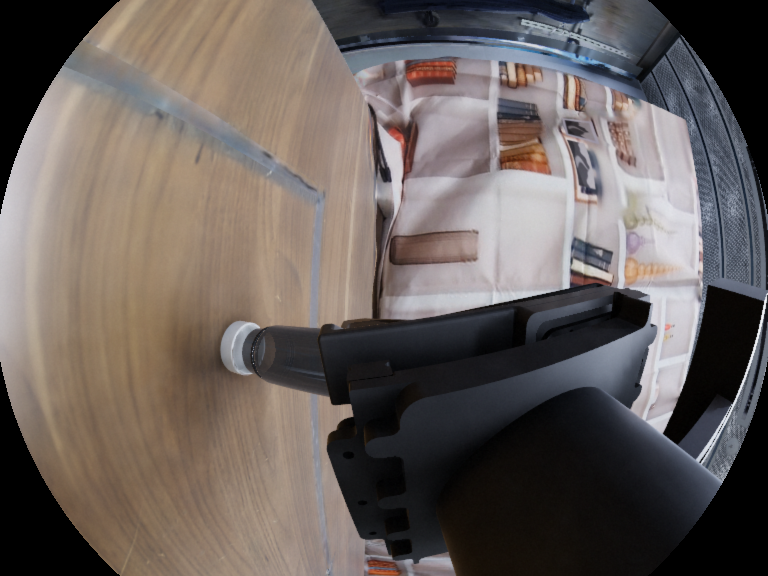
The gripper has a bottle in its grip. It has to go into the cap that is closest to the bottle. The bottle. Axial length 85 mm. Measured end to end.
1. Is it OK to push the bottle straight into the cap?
No. Swing the bottle's back end 9° farther from the camera, pivoting on its leading end. Then slide it straight in.
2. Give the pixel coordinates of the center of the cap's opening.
(249, 349)
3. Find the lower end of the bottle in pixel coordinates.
(259, 351)
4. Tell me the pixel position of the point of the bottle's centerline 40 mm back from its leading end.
(308, 359)
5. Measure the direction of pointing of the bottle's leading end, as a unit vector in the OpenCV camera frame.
[-0.93, 0.02, 0.36]
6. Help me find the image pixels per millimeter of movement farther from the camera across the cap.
0.9
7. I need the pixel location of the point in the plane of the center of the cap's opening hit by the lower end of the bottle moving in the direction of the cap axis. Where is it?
(249, 349)
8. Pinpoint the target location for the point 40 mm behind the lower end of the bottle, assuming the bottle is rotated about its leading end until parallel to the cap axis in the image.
(313, 362)
